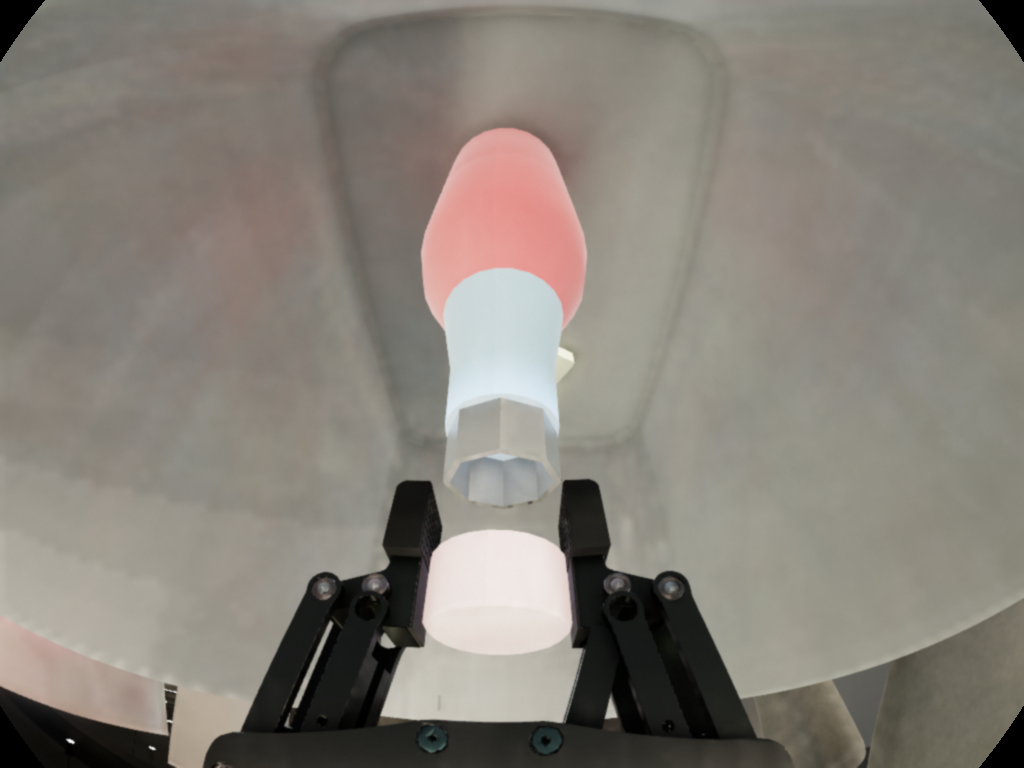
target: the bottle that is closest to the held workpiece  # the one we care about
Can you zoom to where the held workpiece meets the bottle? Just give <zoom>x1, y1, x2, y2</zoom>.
<zoom>350, 360, 620, 630</zoom>
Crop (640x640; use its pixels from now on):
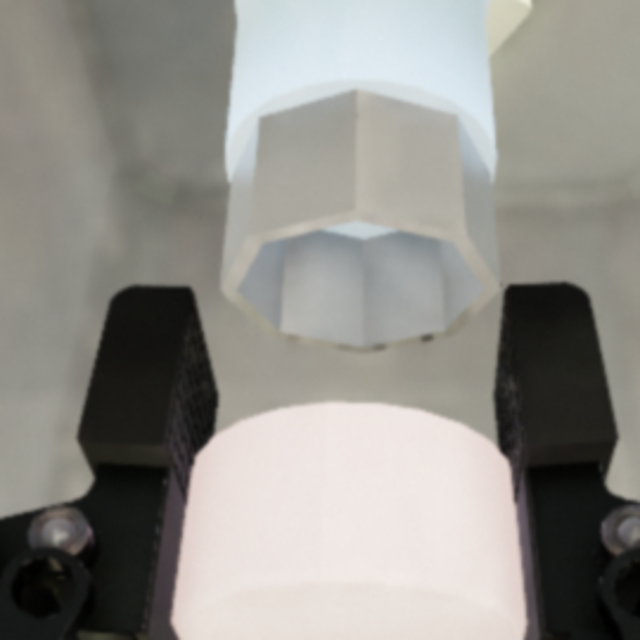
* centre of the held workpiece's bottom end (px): (352, 493)
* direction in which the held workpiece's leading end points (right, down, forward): [0.00, -0.56, 0.83]
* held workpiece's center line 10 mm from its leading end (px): (350, 588)
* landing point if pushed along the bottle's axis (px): (353, 362)
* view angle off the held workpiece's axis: 60°
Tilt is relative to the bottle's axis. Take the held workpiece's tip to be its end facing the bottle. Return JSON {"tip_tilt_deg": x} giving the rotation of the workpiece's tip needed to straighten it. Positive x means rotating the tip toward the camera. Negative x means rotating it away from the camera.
{"tip_tilt_deg": 12}
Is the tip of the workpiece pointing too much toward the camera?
No
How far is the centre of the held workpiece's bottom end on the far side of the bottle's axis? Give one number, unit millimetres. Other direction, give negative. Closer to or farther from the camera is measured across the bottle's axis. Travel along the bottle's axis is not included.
14.4
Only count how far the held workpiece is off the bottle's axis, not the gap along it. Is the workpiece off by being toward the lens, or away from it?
Away from the lens, 14.4 mm.
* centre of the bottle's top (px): (360, 290)
